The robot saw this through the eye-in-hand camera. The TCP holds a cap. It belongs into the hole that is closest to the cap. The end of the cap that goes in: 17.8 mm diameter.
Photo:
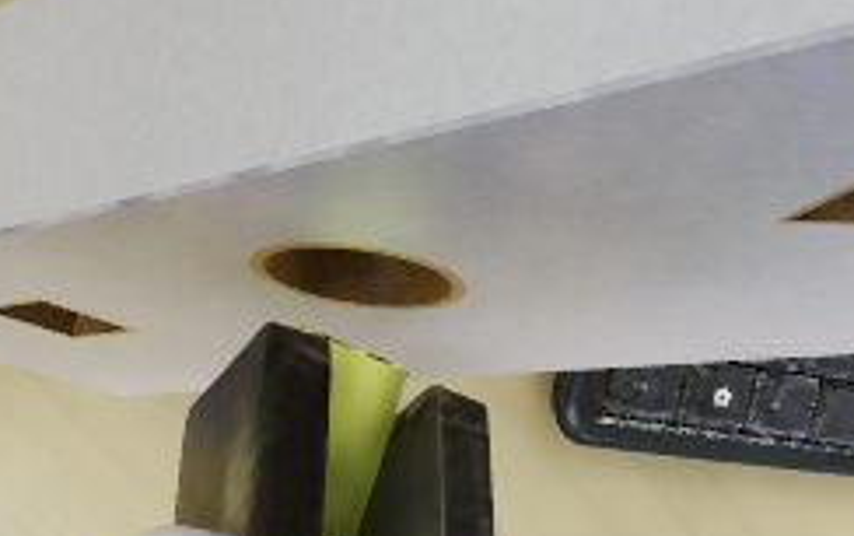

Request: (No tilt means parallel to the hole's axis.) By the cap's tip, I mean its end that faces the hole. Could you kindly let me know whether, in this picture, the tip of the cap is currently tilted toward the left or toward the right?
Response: The tip is tilted toward the right.
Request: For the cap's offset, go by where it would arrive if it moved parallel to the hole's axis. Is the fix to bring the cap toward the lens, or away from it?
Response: Toward the lens, 4.3 mm.
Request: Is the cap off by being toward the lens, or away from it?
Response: Away from the lens, 4.3 mm.
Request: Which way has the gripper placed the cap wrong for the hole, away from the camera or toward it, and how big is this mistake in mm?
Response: Away from the camera, 4.3 mm.
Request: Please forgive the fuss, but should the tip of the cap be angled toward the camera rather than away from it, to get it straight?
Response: No
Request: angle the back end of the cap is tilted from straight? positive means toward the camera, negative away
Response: -15°
